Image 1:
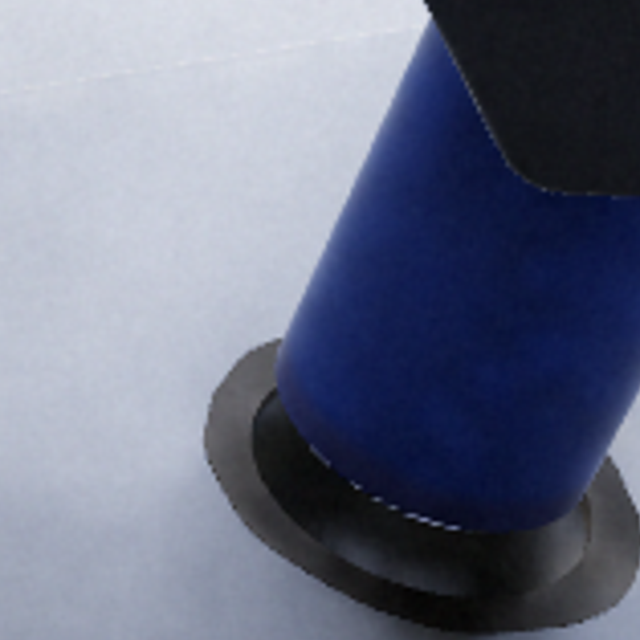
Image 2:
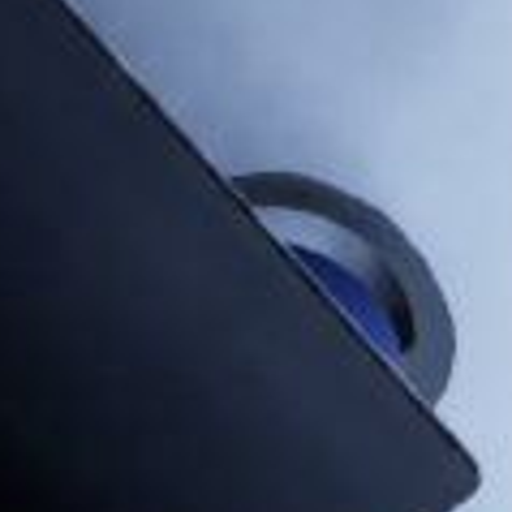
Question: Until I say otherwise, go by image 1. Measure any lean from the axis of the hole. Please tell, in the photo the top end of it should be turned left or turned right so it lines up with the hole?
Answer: left
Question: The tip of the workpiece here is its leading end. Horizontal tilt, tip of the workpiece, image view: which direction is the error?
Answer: Left
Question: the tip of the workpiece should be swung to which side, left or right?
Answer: right
